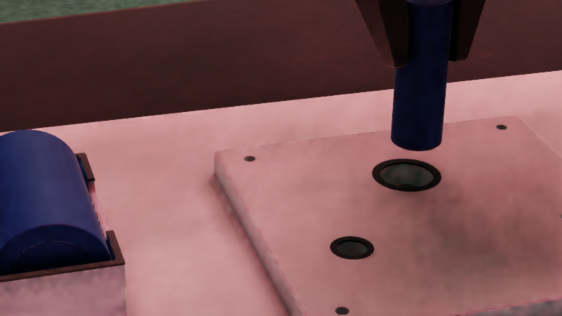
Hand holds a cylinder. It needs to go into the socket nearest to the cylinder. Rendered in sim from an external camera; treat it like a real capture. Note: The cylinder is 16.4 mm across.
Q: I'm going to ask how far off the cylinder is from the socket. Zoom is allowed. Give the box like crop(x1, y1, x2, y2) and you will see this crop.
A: crop(260, 0, 530, 270)
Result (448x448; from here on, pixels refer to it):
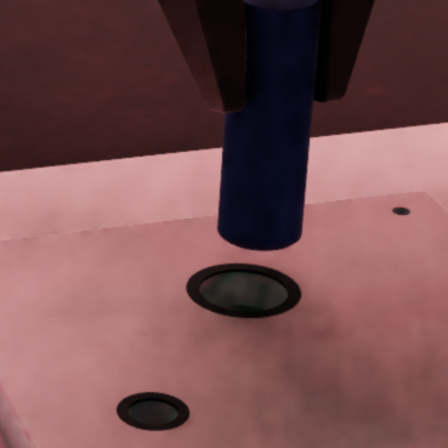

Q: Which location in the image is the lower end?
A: [259, 233]

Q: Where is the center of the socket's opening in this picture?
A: [243, 289]

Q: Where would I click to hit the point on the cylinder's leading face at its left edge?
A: [217, 230]

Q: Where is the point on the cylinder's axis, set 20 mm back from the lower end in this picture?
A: [266, 138]

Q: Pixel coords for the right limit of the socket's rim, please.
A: [288, 293]

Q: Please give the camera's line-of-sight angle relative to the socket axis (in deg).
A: 62°

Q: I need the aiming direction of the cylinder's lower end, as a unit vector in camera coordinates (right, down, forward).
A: [-0.02, 0.89, 0.45]

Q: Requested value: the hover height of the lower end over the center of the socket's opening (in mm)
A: 8.5 mm

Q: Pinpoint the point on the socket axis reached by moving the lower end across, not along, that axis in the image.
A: [246, 251]

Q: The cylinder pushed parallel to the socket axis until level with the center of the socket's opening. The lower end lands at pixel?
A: [256, 271]

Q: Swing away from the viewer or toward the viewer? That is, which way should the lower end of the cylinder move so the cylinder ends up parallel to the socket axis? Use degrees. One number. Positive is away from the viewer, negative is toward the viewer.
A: +1

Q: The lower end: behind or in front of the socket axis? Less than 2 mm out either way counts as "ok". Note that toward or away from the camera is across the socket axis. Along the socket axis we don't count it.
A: behind

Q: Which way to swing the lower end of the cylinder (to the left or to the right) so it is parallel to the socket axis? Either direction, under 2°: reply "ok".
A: ok
